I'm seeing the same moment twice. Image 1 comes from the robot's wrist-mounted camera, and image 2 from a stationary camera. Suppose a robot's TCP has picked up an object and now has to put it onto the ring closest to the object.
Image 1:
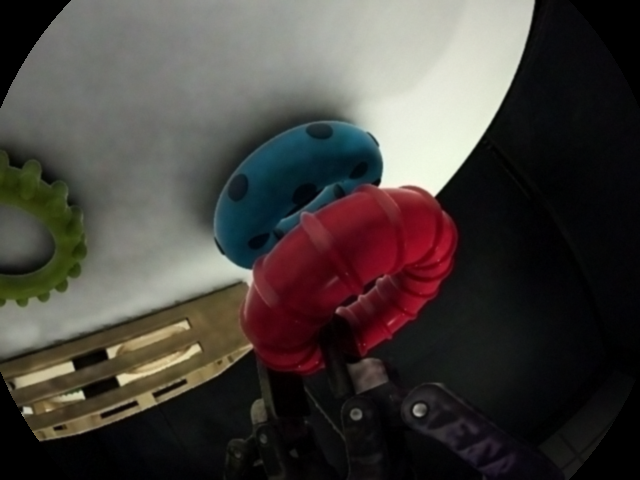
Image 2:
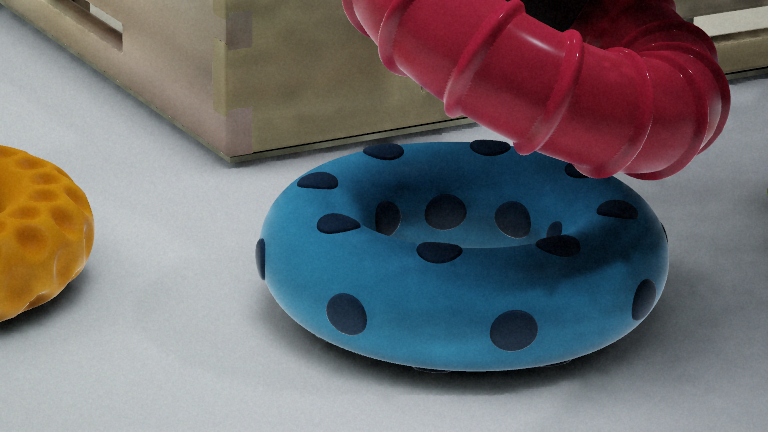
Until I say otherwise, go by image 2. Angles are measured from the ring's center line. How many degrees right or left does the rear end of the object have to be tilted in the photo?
25° left.
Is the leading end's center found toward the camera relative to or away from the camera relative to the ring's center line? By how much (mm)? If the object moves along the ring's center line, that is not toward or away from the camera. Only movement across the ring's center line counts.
away, 3 mm
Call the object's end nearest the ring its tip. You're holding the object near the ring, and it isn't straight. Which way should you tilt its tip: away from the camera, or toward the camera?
toward
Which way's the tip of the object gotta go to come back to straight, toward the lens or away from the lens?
Toward
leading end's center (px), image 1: (342, 270)
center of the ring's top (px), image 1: (320, 225)
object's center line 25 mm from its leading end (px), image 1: (373, 314)
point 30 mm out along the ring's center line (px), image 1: (356, 274)
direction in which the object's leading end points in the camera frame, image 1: [-0.44, -0.61, 0.66]
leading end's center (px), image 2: (505, 84)
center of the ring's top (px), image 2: (467, 191)
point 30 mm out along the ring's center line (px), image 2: (471, 69)
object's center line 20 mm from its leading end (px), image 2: (545, 12)
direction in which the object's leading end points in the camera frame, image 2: [-0.43, 0.81, 0.40]
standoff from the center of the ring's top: 26 mm
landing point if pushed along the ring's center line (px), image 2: (501, 188)
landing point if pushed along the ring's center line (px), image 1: (310, 226)
